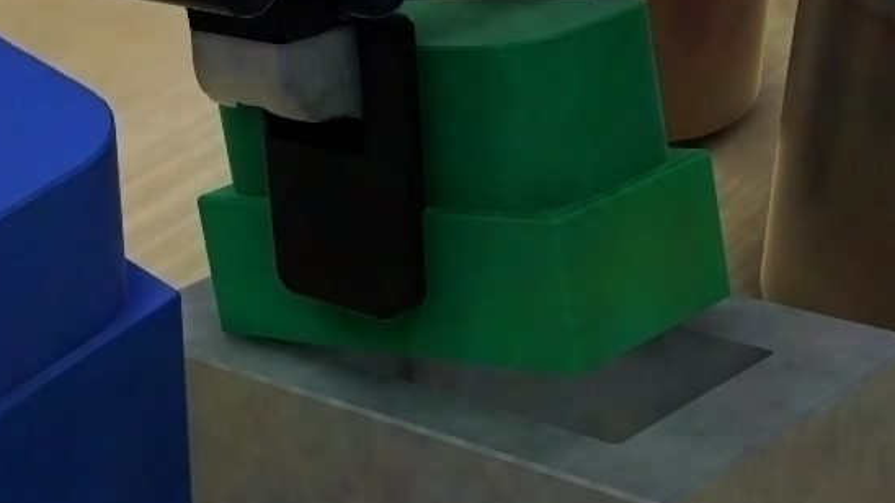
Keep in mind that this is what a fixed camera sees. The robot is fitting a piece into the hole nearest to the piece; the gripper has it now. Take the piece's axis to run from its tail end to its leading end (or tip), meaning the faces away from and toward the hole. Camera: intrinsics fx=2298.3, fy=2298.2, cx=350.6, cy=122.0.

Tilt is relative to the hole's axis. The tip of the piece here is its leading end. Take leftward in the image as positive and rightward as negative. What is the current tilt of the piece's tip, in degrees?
-5°
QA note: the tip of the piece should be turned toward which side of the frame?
Left
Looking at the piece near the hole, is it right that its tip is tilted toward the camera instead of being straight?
Yes
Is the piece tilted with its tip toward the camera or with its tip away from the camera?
It's tilted 6° with its tip toward the camera.
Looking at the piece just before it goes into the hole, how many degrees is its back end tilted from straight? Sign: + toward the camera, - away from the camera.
-6°
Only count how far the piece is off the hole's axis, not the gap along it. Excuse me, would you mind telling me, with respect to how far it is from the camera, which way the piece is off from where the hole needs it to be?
Too near the camera
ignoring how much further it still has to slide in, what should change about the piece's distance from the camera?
make it farther
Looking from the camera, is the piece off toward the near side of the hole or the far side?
Near side
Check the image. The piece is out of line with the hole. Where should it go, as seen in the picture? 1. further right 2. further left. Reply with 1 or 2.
1
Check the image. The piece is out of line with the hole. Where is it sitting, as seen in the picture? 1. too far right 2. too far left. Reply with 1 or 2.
2
